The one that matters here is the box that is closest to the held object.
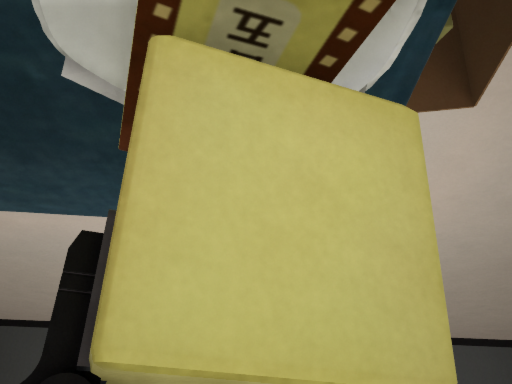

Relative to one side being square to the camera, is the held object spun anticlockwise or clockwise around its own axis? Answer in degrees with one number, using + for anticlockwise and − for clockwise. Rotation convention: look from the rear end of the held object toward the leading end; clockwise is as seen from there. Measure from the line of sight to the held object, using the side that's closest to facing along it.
-16
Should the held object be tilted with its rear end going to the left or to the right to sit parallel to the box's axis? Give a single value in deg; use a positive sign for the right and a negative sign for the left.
0
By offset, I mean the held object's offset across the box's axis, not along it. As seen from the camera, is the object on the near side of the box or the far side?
far
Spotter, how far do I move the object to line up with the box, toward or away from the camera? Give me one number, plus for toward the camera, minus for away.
+5.1 mm
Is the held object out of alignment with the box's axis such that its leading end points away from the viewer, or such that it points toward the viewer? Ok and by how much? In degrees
0°
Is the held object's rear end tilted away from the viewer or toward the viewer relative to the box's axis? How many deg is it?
0°
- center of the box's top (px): (227, 80)
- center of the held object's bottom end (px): (251, 143)
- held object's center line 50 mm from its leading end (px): (240, 304)
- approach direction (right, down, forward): [0.05, -0.89, 0.44]
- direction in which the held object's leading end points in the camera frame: [0.05, -0.89, 0.45]
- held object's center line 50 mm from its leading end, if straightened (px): (241, 304)
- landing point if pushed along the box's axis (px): (254, 93)
